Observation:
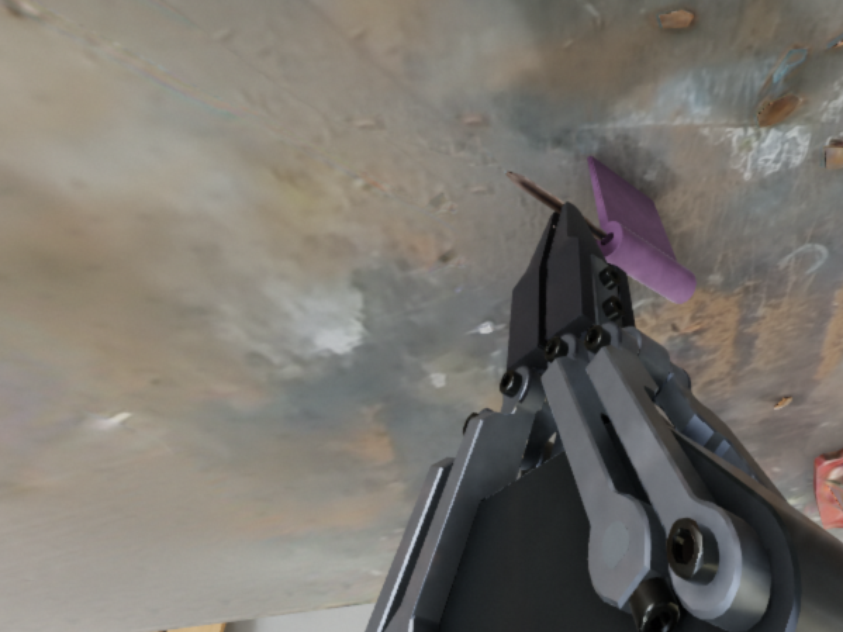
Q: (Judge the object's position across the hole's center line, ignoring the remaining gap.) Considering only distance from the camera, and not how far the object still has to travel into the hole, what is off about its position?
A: It is too far from the camera
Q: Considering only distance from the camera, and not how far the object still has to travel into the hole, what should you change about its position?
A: Move it closer to the camera
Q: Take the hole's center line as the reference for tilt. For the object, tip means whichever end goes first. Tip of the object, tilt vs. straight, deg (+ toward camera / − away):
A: 4°
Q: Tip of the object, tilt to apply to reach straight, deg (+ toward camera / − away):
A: -4°
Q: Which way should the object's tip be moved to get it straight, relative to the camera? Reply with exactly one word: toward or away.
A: away
